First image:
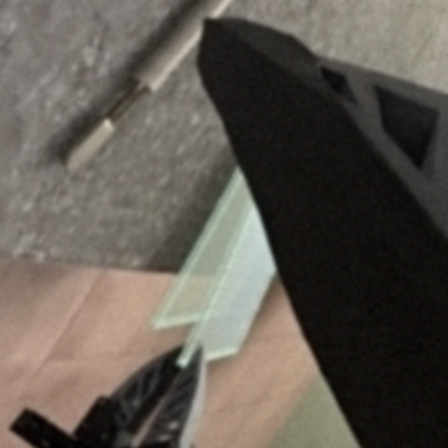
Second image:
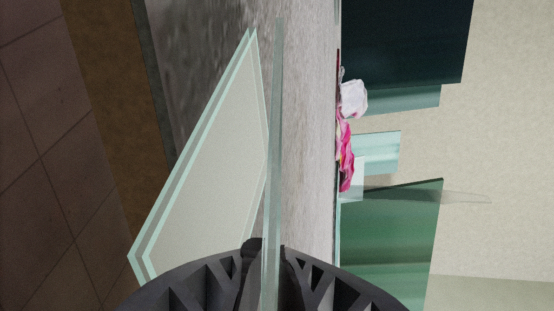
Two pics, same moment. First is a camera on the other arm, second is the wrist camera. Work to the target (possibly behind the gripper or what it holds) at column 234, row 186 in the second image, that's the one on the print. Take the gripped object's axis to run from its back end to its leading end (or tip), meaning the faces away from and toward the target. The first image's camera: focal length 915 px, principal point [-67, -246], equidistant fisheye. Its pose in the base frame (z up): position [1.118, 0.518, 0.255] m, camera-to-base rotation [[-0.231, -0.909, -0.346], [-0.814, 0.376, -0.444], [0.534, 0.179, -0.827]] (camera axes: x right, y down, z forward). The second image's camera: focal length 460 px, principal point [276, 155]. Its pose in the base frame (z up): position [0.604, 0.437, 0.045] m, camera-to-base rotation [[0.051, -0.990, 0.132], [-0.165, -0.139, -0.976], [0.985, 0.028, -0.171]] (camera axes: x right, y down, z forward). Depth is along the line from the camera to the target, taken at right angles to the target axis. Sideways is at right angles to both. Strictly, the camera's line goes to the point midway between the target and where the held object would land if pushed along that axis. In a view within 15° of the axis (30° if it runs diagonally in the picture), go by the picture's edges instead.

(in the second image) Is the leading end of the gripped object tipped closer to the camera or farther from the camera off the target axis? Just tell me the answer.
Closer
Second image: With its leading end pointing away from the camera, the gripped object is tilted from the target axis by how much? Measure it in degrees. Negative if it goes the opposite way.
-10
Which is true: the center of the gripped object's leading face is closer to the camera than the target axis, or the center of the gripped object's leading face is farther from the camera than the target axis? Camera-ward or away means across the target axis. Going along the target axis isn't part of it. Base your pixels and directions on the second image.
Closer
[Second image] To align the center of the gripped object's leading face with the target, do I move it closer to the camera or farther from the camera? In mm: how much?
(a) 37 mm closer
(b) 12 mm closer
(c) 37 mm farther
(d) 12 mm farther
d
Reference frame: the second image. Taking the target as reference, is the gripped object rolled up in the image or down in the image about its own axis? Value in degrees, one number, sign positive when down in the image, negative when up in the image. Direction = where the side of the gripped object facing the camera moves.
-3
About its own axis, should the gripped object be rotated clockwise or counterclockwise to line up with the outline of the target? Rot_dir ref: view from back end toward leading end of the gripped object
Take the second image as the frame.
Counterclockwise
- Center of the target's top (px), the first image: [245, 228]
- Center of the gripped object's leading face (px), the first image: [253, 252]
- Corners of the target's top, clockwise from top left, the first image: [267, 120], [326, 128], [223, 317], [153, 329]
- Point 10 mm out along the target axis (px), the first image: [256, 235]
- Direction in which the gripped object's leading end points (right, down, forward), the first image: [-0.66, -0.10, 0.74]
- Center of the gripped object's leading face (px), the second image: [268, 186]
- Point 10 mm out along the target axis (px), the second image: [256, 187]
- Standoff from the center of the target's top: 18 mm
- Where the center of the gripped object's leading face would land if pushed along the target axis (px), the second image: [227, 185]
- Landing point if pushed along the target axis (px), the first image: [233, 239]
